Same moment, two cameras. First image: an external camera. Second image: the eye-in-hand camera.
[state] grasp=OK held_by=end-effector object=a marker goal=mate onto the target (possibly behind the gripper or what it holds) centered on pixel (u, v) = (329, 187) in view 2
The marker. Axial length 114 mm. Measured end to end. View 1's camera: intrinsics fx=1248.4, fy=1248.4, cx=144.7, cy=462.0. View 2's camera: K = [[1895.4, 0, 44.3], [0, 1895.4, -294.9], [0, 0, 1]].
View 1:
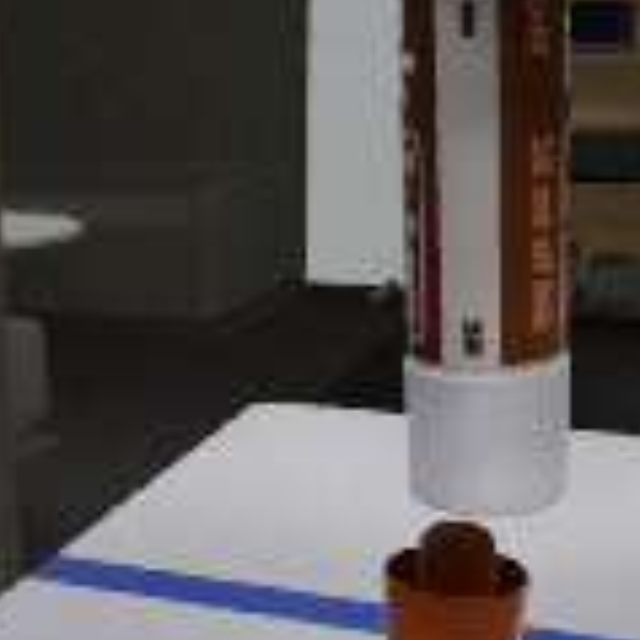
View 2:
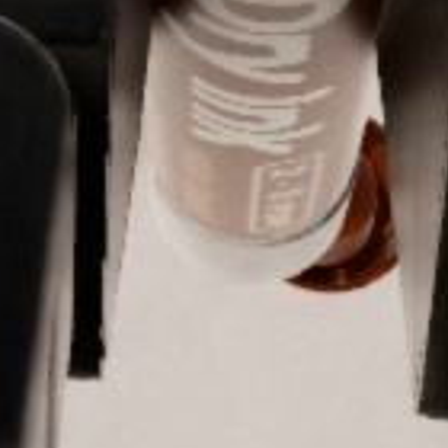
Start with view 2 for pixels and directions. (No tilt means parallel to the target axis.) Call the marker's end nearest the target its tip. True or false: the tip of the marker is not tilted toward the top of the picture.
True
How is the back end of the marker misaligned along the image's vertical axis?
Tilted up
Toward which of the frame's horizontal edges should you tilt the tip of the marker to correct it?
Toward the top edge
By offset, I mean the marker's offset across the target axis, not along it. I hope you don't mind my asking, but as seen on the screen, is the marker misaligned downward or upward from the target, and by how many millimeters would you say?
Downward, 0.9 mm
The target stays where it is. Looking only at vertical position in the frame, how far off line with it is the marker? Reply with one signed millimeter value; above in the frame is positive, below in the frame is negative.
-0.9 mm
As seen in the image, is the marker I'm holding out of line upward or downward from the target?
downward
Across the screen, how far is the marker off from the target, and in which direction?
7.9 mm to the left
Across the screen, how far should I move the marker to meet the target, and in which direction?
7.9 mm to the right
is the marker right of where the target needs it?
no
